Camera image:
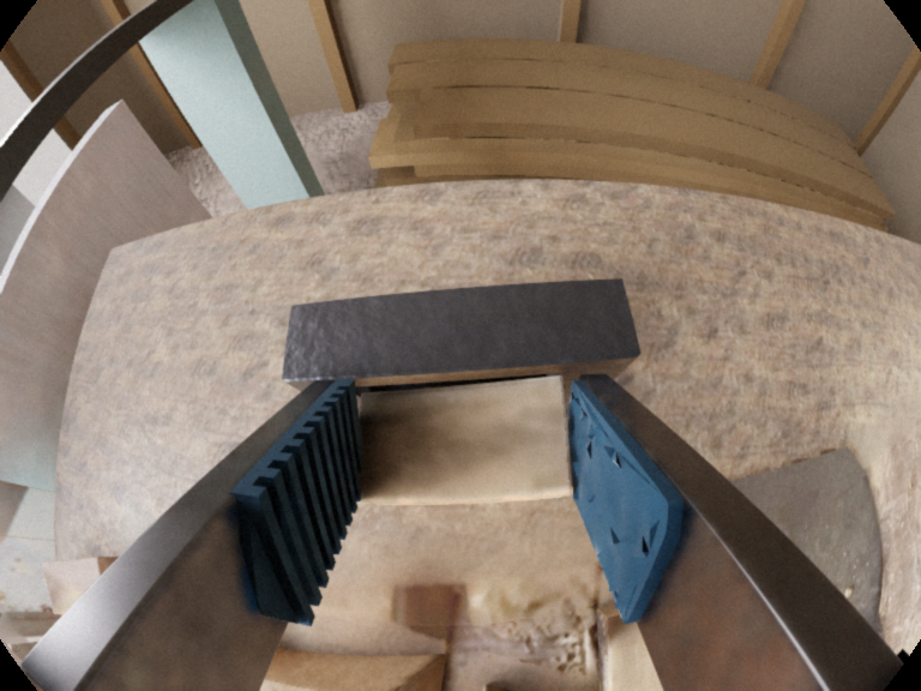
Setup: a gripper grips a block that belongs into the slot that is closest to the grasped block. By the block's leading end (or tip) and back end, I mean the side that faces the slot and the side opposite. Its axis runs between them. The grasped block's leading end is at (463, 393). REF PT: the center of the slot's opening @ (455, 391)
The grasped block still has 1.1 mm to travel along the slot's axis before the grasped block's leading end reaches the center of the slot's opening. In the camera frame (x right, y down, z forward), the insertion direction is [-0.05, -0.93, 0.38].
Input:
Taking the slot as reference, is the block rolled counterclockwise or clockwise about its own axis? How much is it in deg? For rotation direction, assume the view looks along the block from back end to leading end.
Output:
7° counterclockwise

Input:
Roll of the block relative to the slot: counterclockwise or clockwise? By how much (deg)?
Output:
7° counterclockwise

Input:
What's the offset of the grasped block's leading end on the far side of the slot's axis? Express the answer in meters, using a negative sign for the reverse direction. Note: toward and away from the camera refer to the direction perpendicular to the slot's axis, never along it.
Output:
-0.0027

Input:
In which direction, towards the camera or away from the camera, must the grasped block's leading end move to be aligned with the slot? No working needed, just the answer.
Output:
away

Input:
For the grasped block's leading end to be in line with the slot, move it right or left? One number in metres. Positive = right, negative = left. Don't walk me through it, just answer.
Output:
-0.0017

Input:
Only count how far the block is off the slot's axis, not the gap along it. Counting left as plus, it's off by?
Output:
-1.7 mm

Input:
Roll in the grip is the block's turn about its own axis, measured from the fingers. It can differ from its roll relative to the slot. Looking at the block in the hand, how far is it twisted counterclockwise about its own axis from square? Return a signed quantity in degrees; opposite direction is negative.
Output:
10
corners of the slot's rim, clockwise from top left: (347, 387), (561, 372), (549, 393), (370, 405)
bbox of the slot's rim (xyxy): [347, 372, 561, 405]
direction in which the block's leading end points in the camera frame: [-0.04, -0.92, 0.39]
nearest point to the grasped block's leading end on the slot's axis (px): (455, 396)
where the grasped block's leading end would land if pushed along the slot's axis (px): (463, 388)
